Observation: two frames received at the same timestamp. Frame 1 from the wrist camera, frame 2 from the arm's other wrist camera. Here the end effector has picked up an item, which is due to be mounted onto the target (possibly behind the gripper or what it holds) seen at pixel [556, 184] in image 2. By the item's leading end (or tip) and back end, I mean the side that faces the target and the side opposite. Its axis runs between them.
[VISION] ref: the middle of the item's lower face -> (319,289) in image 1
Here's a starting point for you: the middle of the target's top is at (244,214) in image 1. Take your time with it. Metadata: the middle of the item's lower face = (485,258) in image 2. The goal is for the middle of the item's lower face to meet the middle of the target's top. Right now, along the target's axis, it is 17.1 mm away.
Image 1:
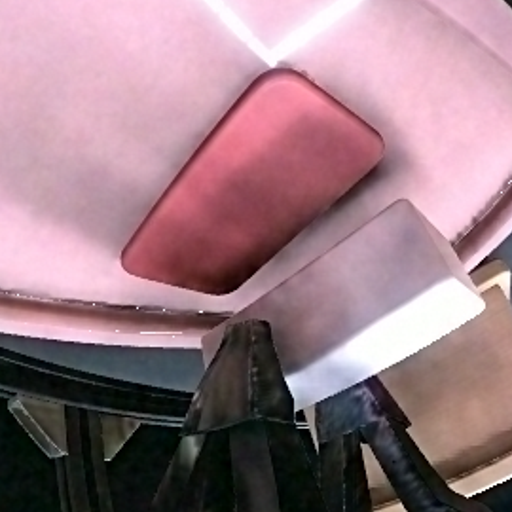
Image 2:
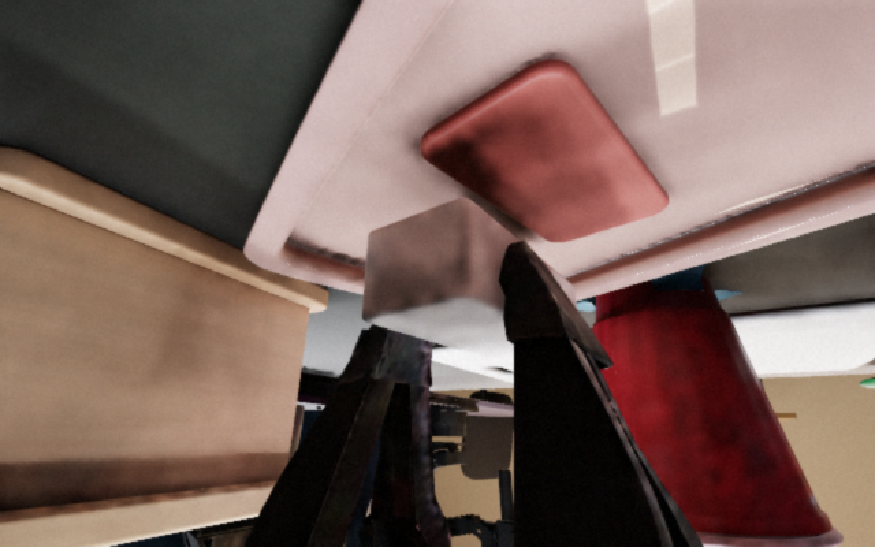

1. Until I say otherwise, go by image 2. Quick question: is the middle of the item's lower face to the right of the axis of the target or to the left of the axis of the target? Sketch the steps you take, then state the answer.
Leading end at (485,258), target at (556,184)
Gap along the axis ≈ 17.1 mm
Pushed straight on, it lands at (484,209)
Its miss has a component of 73.0 px to the left
Scale that way ≈ 3.35 px/mm
Offset = 73.0 / 3.35 = 21.8 mm
Answer: Left
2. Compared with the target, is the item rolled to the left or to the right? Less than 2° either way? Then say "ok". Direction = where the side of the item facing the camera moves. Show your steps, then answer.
Across its leading end, its midline runs from (445,269) to (531,246)
Matched to the target, that would run from (448,271) to (528,244)
So it's rolled about 7° to the right
Answer: Right
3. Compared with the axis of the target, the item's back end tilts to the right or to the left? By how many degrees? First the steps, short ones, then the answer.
Leading end at (485,258)
20 mm back along its center line: (488,322)
If it were straight, that would be at (487,322)
The difference has a component of 1.5 px to the right
At about 3.47 px/mm, that's 1.5 / 3.47 = 0.4 mm
Its back end leans asin(0.4 / 20) = 1° that way, so its leading end points to the left
Answer: 1° right
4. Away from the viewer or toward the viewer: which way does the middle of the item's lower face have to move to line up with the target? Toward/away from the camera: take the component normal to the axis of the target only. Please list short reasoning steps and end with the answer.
Image 2: leading end at (485,258), target at (556,184)
Image 1: leading end at (319,289), target at (244,214)
Let g be the gap along the axis, d the offset away from image 2's camera, and s the offset to the right in image 2
s ≈ -21.8 mm
In image 2 it looks 18.9 mm out along the axis: 0.85 g + 0.53 d + 0.05 s = 18.9
In image 1 it looks 15.1 mm across the axis (right is positive): 0.97 d - 0.22 s = 15.1
Solving: g = 16.9 mm, d = 10.6 mm
Answer: Toward
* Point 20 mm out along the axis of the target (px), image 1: (260,277)
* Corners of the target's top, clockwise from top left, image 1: (279,60), (397,149), (228,300), (112,272)
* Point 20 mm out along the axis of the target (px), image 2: (562,248)
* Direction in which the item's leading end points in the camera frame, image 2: [0.00, -0.93, 0.37]
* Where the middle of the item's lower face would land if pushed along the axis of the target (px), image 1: (302,242)
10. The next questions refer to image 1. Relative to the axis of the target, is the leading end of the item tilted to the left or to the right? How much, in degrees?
1° right
